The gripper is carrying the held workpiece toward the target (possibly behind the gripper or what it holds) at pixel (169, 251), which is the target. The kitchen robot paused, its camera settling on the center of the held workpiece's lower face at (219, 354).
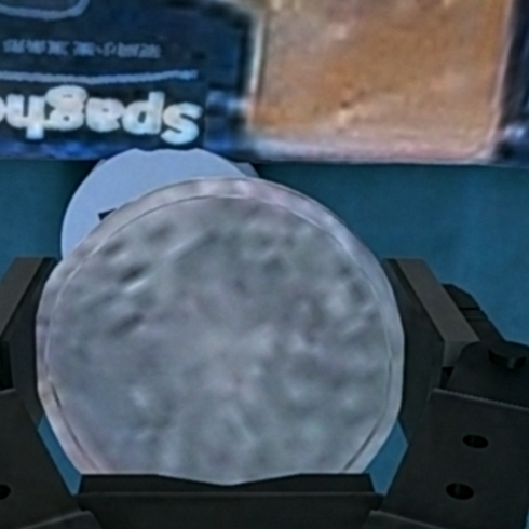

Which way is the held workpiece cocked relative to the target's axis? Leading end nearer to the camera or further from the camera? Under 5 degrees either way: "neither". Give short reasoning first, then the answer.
Leading end at (219, 354)
10 mm back along its center line: (219, 371)
If it were straight, that would be at (217, 382)
The difference has a component of 11.1 px nearer to the camera
At about 5.56 px/mm, that's 11.1 / 5.56 = 2.0 mm
Its back end leans asin(2.0 / 10) = 12° that way, so its leading end points further from the camera
Answer: Further

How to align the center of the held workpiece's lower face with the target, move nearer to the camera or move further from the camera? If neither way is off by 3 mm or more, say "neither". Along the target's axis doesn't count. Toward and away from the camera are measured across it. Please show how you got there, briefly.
Leading end at (219, 354), target at (169, 251)
Gap along the axis ≈ 87.2 mm
Pushed straight on, it lands at (227, 204)
Its miss has a component of 55.0 px nearer to the camera
Scale that way ≈ 3.51 px/mm
Offset = 55.0 / 3.51 = 15.7 mm
Answer: Further

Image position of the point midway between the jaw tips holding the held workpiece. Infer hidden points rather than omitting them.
(219, 309)

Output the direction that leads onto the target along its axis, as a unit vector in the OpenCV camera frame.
[0.02, -0.38, 0.93]

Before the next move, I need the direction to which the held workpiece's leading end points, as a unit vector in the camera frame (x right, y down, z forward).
[-0.02, -0.19, 0.98]
